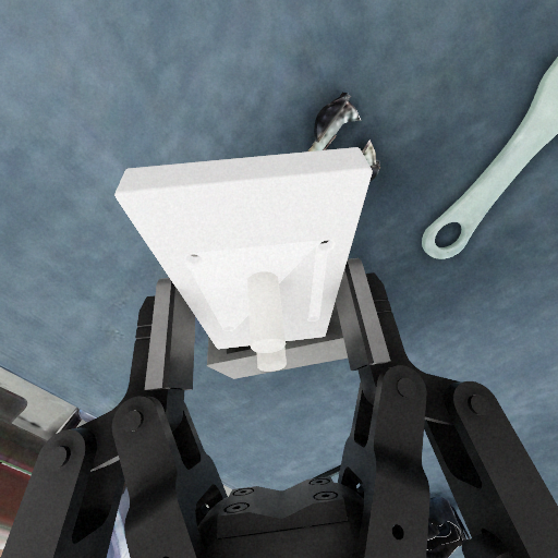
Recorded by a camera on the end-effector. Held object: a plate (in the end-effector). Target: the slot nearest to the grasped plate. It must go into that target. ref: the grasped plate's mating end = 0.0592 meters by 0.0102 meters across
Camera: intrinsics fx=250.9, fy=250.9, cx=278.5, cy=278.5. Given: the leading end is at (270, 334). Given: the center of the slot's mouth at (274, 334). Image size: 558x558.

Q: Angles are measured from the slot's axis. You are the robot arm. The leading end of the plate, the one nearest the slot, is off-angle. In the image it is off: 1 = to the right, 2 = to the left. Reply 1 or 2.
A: 2
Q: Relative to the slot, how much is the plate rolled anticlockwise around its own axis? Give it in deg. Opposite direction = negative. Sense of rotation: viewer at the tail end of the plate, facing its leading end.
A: 0
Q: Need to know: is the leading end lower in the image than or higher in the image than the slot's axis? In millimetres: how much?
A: 2.8 mm lower
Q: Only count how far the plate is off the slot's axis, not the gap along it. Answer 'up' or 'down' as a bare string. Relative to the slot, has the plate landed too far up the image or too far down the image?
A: down
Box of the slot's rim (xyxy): [226, 314, 327, 354]
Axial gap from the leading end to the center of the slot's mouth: 7.5 mm
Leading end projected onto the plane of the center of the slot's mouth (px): (274, 338)
